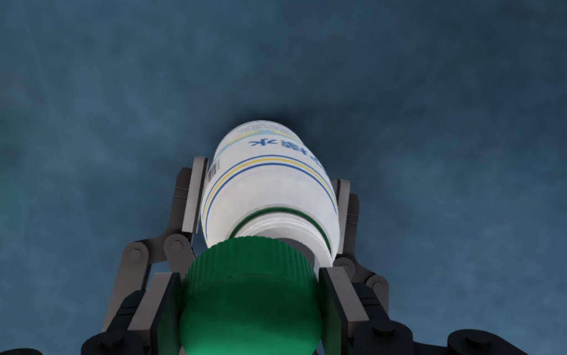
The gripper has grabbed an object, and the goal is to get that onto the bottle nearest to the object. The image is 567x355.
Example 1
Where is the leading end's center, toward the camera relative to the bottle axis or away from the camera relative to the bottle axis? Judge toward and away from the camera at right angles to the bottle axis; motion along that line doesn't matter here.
away

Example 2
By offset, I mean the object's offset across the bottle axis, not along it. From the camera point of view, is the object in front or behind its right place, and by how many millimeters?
Behind, 1 mm

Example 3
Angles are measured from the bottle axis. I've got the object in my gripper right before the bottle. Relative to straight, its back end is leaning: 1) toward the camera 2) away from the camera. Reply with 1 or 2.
2
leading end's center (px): (250, 292)
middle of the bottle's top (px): (280, 276)
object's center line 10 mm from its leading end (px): (251, 315)
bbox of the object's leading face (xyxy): [181, 235, 318, 343]
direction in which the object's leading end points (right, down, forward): [-0.07, -0.45, 0.89]
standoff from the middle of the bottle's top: 8 mm
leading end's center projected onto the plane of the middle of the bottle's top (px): (250, 281)
